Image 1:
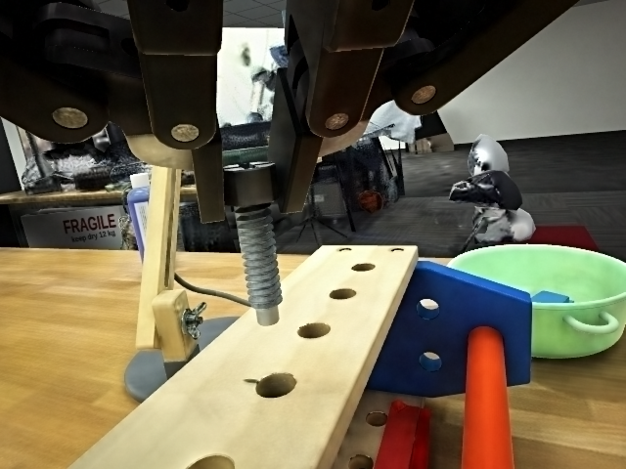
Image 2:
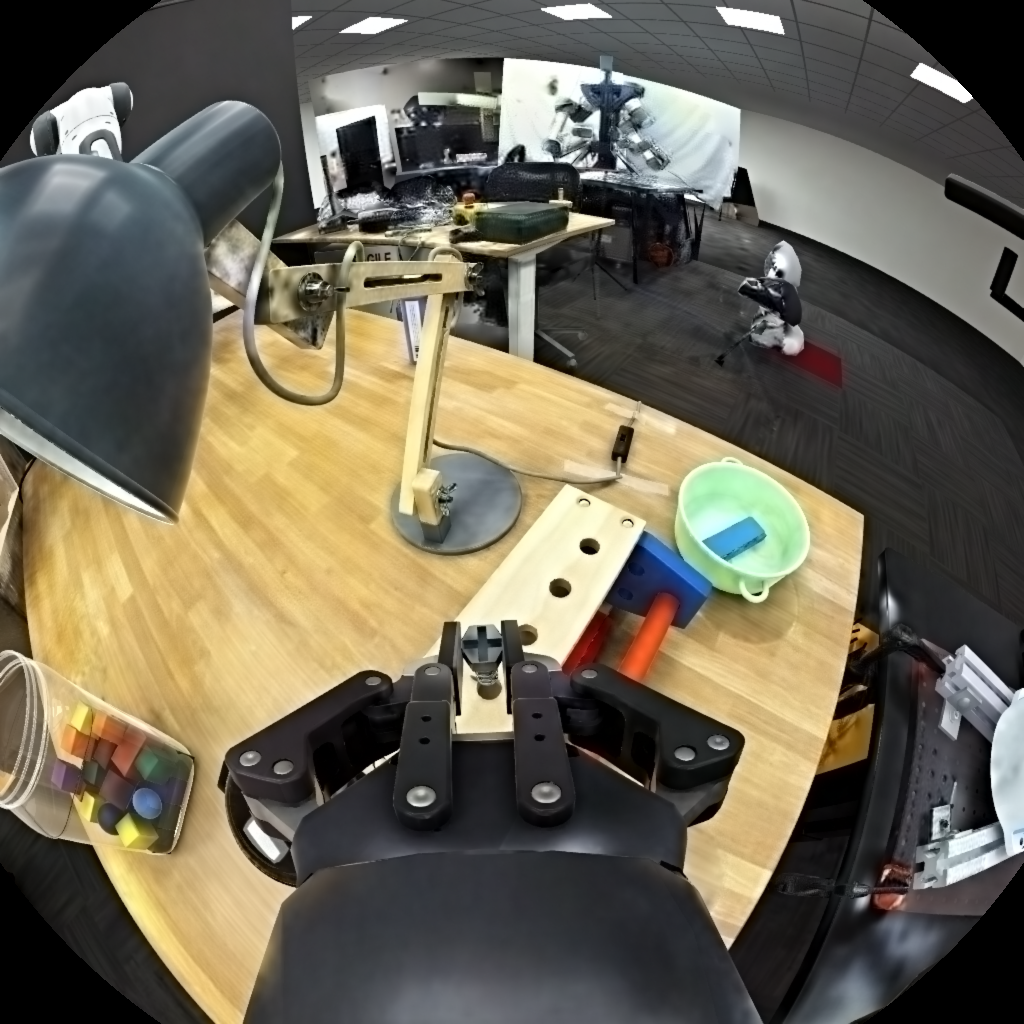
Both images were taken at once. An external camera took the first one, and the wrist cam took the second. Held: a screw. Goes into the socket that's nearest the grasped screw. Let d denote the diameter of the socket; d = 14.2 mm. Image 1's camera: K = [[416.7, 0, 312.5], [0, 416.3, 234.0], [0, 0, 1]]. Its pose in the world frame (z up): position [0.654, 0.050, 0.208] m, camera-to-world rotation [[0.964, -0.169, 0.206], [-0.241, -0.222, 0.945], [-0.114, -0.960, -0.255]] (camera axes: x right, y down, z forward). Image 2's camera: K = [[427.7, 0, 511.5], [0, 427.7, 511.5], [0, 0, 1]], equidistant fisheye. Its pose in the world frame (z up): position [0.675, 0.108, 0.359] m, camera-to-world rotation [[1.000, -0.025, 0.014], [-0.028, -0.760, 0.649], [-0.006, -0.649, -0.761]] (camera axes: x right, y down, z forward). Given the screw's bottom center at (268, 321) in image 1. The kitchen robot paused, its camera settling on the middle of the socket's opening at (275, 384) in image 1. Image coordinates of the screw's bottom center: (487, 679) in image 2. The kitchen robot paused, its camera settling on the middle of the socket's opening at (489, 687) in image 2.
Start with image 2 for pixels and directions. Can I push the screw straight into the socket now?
No. Move the screw 3.5 mm away from the camera. Then slide it straight in.
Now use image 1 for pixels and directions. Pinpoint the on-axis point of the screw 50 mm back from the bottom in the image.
(247, 170)
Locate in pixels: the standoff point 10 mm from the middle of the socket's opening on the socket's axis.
(271, 359)
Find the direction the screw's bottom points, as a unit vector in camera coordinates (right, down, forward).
[0.10, 0.96, 0.27]
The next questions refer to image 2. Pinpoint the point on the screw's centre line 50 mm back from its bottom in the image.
(482, 644)
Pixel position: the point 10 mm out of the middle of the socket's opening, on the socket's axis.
(488, 682)
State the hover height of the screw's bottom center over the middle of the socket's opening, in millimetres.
26.1 mm
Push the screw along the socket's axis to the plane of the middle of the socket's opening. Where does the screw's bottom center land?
(490, 693)
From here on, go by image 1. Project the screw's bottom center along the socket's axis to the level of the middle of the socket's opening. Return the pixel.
(279, 389)
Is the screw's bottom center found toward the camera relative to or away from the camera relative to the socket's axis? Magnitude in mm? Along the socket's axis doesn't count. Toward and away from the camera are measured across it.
Toward, 3.4 mm
